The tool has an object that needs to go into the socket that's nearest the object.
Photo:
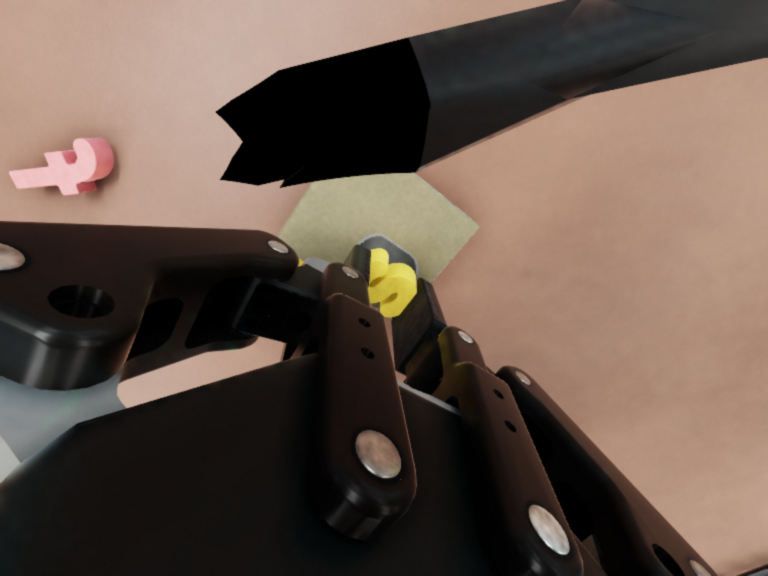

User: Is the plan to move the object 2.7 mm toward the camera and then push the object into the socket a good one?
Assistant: No. Tilt the object's rear end 5.3° right and 6.7° toward the camera, pivoting on its leading end. Then make that move, and slide it straight in.
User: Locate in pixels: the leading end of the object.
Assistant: (384, 276)
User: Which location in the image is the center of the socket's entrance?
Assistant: (383, 267)
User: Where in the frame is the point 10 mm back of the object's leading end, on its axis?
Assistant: (383, 289)
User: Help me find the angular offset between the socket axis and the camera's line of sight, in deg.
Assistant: 21.3°
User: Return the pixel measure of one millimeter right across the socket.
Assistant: 2.5
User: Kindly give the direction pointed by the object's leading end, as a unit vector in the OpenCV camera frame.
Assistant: [0.04, -0.52, 0.85]
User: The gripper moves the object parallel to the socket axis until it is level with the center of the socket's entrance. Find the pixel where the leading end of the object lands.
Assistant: (384, 273)
